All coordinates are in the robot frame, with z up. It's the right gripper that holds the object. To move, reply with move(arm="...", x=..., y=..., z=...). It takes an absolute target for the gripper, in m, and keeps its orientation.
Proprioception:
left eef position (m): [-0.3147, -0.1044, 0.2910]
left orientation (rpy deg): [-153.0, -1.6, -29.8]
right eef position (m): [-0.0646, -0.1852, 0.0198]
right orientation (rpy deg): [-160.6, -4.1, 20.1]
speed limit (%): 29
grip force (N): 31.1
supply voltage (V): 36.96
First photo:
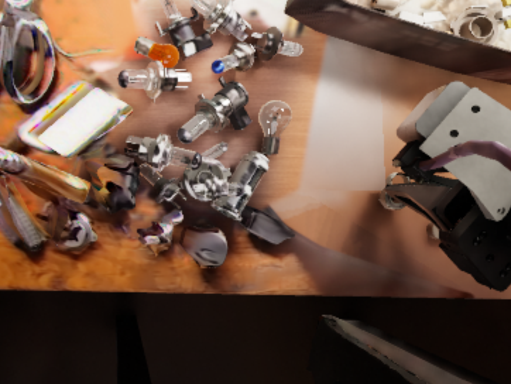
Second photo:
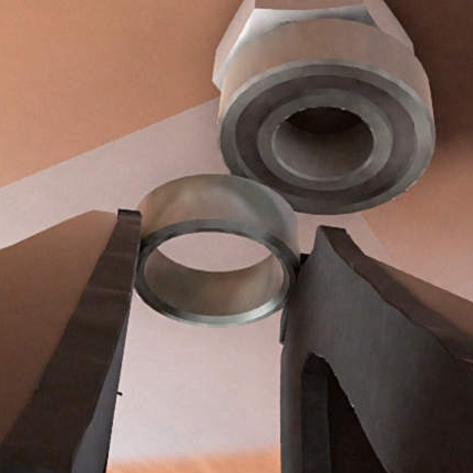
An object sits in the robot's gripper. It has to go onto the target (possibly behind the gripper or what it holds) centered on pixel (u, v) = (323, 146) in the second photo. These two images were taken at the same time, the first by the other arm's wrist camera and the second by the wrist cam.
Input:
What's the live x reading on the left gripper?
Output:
-0.3147

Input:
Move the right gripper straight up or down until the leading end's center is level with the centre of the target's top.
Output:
move(arm="right", x=-0.0646, y=-0.1852, z=0.0168)

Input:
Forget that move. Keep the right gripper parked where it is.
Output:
move(arm="right", x=-0.0646, y=-0.1852, z=0.0198)
